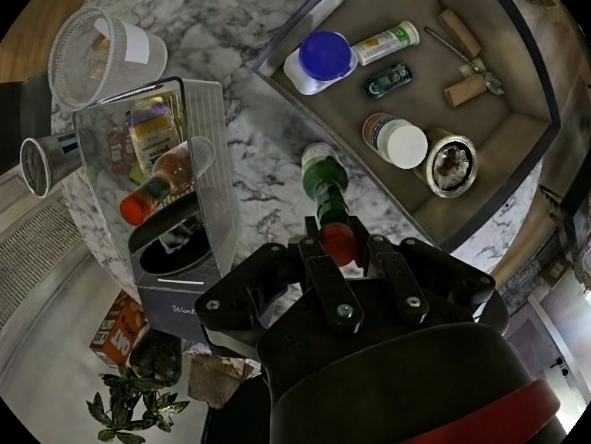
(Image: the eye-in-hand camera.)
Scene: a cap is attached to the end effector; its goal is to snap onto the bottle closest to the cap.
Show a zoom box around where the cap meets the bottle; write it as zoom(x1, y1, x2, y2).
zoom(290, 170, 390, 270)
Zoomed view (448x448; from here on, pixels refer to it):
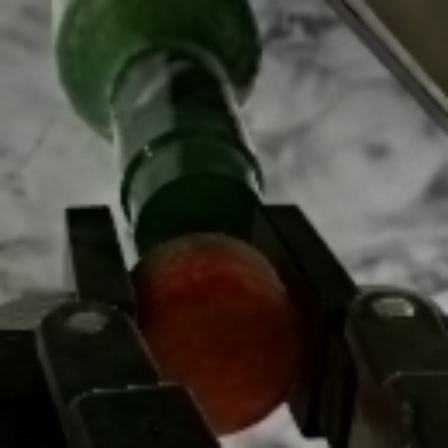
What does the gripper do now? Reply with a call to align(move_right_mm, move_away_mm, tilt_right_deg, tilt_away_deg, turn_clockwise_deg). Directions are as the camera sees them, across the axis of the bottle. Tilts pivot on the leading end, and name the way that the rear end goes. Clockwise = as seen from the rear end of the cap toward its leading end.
align(3.3, -0.7, -6, 6, 0)
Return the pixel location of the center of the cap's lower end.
[198, 312]
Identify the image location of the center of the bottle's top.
[202, 233]
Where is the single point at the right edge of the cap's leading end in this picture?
[280, 289]
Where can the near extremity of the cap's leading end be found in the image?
[179, 234]
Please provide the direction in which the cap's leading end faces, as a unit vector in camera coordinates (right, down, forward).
[-0.05, -0.39, 0.92]
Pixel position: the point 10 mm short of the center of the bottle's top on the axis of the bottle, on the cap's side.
[210, 266]
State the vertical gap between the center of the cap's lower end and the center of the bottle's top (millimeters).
20.3 mm
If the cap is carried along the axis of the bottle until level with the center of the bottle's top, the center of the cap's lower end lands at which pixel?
[183, 241]
